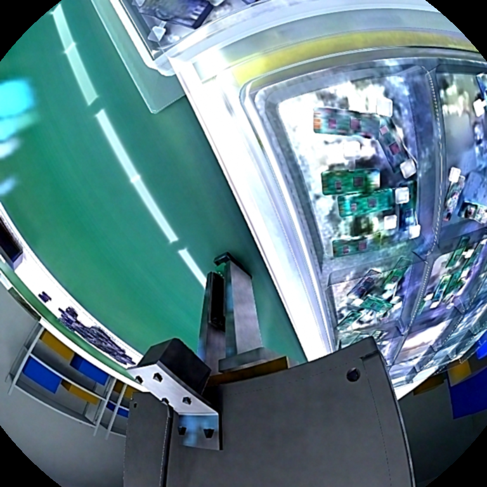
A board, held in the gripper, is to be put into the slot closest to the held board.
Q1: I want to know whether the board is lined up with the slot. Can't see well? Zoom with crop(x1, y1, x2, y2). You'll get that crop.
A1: crop(200, 220, 300, 320)
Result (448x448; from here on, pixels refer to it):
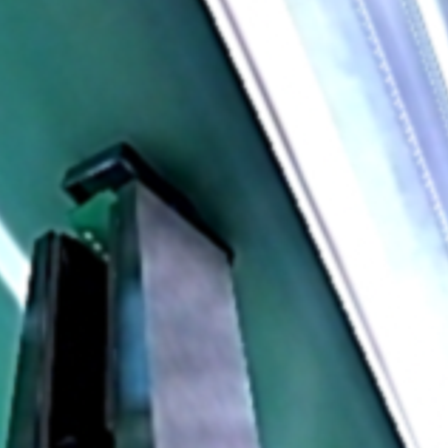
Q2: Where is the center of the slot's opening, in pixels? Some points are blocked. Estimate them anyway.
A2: x=148, y=229
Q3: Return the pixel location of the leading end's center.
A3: x=139, y=261
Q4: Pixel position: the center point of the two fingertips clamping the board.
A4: x=131, y=252
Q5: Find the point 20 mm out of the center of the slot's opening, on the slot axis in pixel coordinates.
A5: x=124, y=314
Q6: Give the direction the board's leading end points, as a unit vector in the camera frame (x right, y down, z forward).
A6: [0.17, -0.38, 0.91]
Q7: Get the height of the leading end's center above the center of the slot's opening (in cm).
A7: 0.82 cm
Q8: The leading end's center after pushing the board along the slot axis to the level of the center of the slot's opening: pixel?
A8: x=148, y=228
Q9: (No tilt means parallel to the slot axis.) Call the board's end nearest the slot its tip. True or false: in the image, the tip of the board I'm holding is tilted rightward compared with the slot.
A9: True
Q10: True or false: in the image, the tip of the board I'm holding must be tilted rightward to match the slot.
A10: False
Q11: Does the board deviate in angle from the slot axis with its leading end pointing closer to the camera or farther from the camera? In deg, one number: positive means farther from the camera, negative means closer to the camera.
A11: 15.7
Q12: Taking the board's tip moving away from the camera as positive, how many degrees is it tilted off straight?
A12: 15.7°
